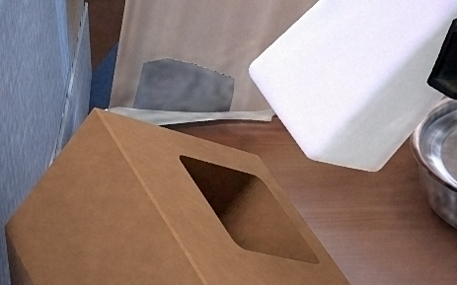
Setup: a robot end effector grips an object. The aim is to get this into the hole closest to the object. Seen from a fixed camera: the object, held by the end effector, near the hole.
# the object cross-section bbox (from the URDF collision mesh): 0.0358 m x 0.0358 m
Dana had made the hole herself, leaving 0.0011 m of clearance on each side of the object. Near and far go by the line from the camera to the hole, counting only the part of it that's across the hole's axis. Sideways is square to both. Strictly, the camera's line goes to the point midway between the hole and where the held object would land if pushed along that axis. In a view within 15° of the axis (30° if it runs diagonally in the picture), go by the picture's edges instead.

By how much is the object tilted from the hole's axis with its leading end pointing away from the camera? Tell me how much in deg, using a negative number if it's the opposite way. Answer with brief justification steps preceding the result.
If it were straight, the object would be seen about 73° from end-on
It's seen about 71° from end-on
Its back end leans 73 - 71 = 2° closer to the camera, so its leading end points farther from the camera
Answer: 2
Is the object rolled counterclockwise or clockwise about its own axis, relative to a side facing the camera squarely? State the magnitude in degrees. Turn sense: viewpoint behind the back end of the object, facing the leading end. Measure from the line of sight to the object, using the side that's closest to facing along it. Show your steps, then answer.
Across its leading end, its midline runs from (278, 81) to (342, 169)
Square to the camera, that would run from (264, 81) to (354, 167)
So it's rolled about 30° clockwise
Answer: clockwise, 30°
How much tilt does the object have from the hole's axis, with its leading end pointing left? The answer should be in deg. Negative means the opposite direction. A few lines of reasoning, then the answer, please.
Leading end at (309, 124)
30 mm back along its center line: (383, 47)
If it were straight, that would be at (379, 43)
The difference has a component of 5.9 px right
At about 3.71 px/mm, that's 5.9 / 3.71 = 1.6 mm
Its back end leans asin(1.6 / 30) = 3° that way, so its leading end points left
Answer: 3
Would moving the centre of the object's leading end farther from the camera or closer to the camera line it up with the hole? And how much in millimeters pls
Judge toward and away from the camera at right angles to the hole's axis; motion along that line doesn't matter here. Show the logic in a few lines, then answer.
Leading end at (309, 124), hole at (250, 209)
Gap along the axis ≈ 28.9 mm
Pushed straight in, it lands at (246, 197)
Its miss has a component of 7.6 px farther from the camera
Scale that way ≈ 1.27 px/mm
Offset = 7.6 / 1.27 = 6.0 mm
Answer: closer, 6.0 mm
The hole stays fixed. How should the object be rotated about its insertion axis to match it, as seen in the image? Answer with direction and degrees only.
clockwise 6 degrees
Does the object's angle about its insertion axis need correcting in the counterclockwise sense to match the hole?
No.
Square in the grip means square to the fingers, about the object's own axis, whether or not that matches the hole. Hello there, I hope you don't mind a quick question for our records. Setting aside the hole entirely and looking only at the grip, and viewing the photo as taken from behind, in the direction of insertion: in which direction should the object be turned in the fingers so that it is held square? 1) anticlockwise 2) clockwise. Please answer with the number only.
2
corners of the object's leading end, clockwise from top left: (241, 70), (311, 90), (375, 176), (307, 162)
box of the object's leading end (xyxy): [241, 70, 375, 176]
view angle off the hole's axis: 68°
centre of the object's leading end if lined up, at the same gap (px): (314, 136)
